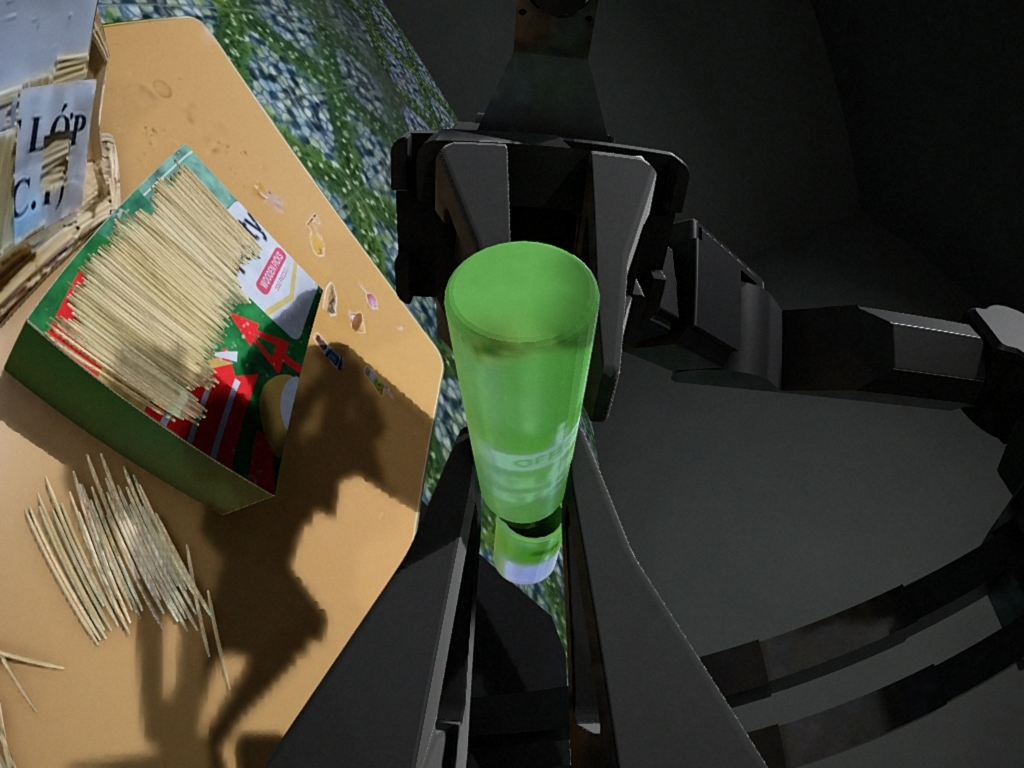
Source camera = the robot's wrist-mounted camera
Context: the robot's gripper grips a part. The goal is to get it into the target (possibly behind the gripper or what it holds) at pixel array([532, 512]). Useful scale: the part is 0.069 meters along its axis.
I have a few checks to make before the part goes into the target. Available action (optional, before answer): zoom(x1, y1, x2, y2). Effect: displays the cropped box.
zoom(300, 240, 710, 650)
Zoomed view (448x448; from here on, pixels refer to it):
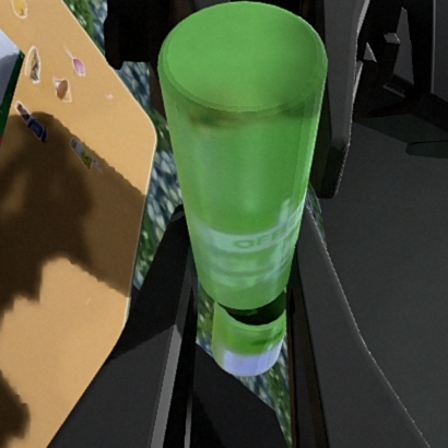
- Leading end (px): [244, 283]
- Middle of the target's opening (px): [254, 298]
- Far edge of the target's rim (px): [258, 272]
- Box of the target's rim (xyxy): [221, 272, 286, 325]
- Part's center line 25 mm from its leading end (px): [244, 232]
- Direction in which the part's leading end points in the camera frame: [0.02, 0.57, 0.82]
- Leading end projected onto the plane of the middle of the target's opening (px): [239, 316]
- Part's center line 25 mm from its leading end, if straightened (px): [255, 201]
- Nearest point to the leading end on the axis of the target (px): [260, 264]
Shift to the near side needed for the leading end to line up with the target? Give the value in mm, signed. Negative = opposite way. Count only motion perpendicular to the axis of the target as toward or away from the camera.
-6.0
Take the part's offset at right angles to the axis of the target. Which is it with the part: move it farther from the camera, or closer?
Move it farther from the camera, 6.0 mm.
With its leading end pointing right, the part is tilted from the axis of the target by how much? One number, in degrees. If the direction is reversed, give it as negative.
+3
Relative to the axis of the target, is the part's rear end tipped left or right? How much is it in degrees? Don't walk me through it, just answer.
Left, 3 degrees
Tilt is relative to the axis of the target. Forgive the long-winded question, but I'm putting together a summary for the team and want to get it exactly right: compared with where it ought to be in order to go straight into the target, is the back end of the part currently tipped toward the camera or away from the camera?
Toward
